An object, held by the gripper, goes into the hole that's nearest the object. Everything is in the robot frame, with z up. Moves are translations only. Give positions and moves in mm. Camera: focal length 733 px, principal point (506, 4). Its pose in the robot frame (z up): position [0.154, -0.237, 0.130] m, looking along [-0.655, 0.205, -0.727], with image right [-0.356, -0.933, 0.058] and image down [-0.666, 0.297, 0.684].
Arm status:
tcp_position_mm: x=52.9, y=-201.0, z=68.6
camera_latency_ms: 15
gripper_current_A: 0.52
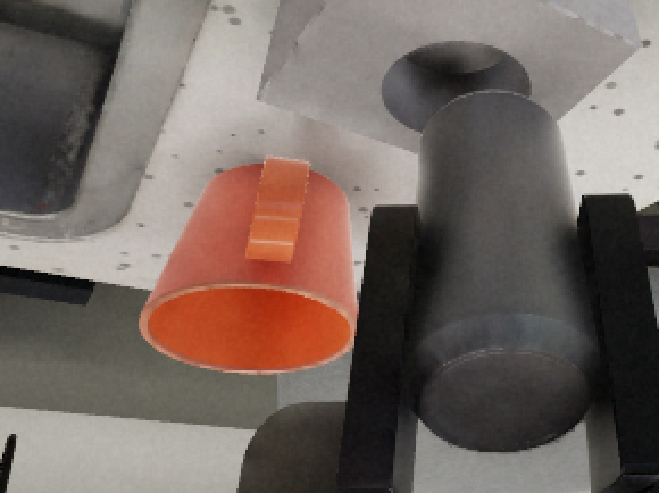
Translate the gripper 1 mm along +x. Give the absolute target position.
x=53.9, y=-201.0, z=68.6
